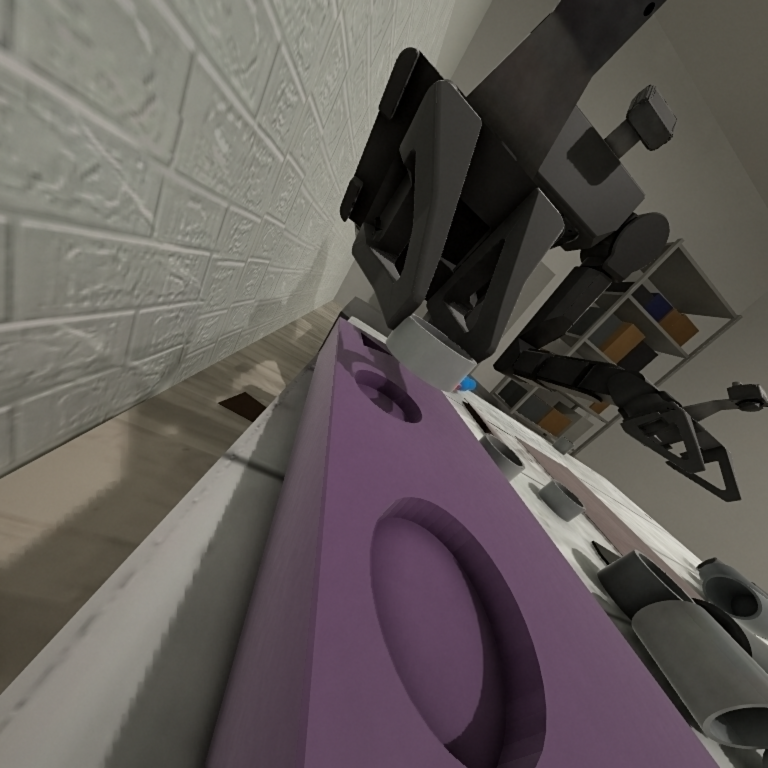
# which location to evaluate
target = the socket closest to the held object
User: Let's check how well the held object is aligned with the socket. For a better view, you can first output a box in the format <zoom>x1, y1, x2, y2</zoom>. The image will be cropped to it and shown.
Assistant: <zoom>330, 300, 500, 470</zoom>
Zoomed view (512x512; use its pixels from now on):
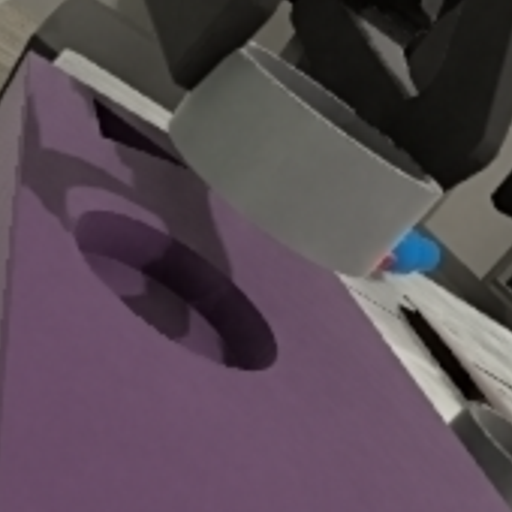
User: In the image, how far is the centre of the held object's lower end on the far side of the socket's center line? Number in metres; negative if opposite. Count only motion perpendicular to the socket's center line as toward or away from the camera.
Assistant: 0.0009
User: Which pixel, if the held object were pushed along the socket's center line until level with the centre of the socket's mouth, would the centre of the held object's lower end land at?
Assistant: (196, 293)
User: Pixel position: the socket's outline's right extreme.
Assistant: (277, 357)
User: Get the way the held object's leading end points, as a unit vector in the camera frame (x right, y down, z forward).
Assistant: [-0.55, 0.74, 0.39]
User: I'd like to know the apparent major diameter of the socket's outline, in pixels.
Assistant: 245 px
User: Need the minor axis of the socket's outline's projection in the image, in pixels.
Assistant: 86 px
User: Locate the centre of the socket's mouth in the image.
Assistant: (178, 284)
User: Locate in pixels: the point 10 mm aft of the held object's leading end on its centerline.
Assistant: (329, 118)
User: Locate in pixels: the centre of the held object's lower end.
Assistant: (271, 192)
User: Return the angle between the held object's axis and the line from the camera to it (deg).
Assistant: 77°
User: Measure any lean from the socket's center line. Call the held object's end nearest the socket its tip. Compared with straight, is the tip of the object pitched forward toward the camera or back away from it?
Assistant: The tip is pitched back away from the camera.
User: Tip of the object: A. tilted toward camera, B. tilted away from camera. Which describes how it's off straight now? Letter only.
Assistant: B
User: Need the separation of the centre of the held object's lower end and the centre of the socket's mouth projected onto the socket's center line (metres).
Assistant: 0.0147 m
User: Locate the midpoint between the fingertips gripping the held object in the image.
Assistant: (335, 123)
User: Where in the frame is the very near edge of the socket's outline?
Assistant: (147, 323)
